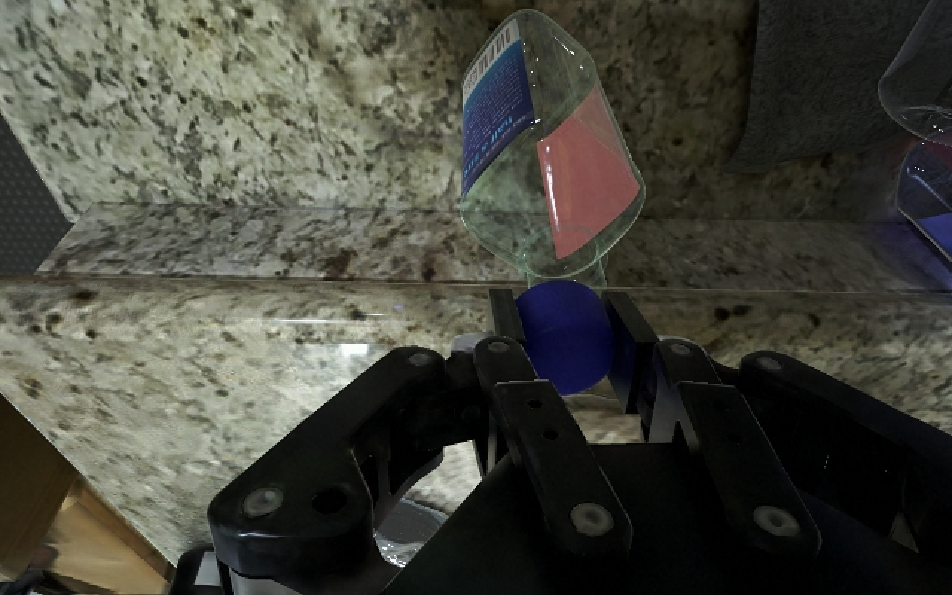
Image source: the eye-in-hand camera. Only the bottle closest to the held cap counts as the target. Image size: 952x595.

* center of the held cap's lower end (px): [555, 321]
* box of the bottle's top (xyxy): [528, 261, 606, 316]
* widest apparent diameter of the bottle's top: 79 px
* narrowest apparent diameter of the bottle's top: 54 px
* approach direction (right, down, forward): [-0.01, -0.71, 0.70]
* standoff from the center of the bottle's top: 1.29 cm
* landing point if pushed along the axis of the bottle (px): [551, 292]
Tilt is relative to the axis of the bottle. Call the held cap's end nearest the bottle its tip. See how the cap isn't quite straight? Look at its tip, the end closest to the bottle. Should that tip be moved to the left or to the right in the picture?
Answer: Right
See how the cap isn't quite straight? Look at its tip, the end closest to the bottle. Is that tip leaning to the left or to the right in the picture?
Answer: Left
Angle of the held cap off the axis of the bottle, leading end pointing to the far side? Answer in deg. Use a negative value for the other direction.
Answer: 10
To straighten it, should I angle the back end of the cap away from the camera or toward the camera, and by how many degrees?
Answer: Away from the camera, 10 degrees
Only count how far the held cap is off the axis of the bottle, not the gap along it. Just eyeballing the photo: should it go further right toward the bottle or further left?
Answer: It should go further right.
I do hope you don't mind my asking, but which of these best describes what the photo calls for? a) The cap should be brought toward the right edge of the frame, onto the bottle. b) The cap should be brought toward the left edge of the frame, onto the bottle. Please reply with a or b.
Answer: a
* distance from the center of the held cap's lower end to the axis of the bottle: 0.55 cm
